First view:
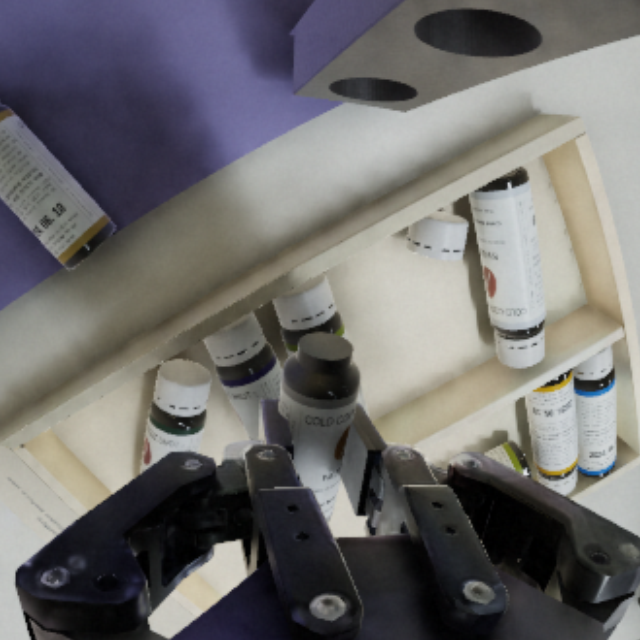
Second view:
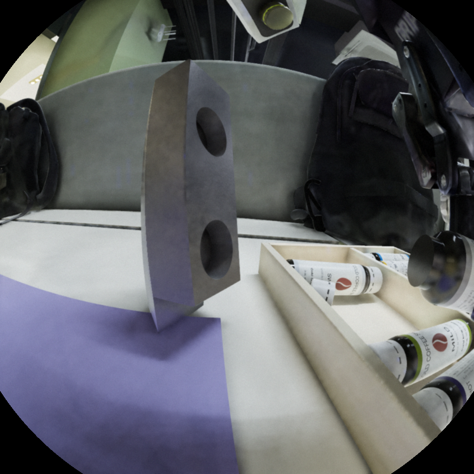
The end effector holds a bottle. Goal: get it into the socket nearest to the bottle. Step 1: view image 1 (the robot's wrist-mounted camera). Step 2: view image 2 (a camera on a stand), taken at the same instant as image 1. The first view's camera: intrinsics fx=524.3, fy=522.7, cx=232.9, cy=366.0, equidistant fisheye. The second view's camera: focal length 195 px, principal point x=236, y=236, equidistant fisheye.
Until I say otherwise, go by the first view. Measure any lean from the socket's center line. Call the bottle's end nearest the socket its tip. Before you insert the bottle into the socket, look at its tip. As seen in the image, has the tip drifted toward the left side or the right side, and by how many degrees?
The right side, 3 degrees
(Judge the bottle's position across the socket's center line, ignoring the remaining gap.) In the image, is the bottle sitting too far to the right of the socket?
No
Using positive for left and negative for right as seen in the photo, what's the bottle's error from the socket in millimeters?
+8.6 mm
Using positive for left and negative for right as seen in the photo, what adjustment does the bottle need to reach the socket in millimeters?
-8.6 mm
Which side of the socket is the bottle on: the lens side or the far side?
the far side
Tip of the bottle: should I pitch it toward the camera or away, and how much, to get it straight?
Away, 16°
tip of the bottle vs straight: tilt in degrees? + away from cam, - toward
-16°
